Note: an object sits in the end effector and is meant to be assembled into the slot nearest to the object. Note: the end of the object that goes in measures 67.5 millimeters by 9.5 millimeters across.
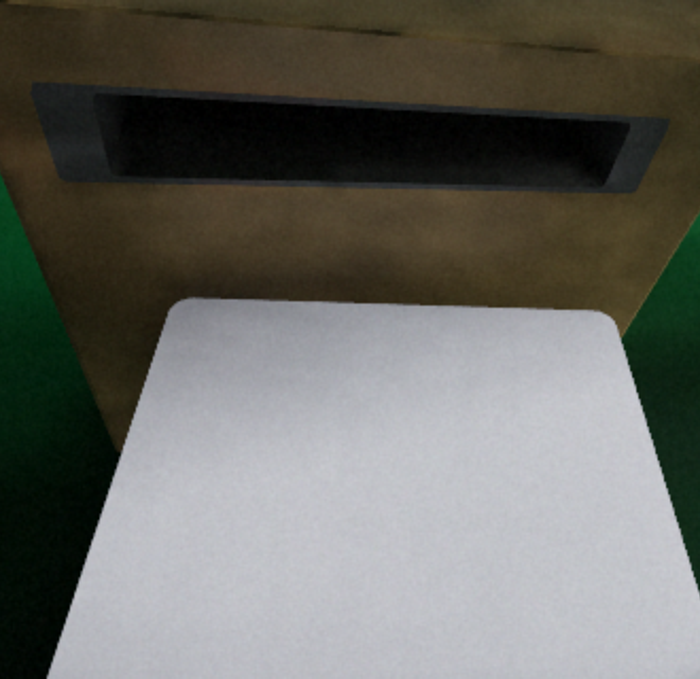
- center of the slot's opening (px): [387, 148]
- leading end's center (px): [396, 322]
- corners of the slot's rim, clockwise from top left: [90, 92], [633, 122], [603, 188], [111, 176]
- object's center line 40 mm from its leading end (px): [396, 583]
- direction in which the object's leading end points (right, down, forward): [-0.02, -0.77, 0.63]
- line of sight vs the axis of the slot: 33°
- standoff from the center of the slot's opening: 7.4 mm
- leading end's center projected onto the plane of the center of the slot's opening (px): [389, 289]
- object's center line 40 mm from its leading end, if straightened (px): [456, 576]
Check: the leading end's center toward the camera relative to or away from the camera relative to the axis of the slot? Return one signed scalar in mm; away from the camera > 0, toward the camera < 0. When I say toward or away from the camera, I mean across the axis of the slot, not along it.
26.0
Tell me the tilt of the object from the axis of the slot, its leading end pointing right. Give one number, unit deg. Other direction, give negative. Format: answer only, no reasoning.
10
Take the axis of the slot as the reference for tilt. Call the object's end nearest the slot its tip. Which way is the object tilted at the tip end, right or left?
Right
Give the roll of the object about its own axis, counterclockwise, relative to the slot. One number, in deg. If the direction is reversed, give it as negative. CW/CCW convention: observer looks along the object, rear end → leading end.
5
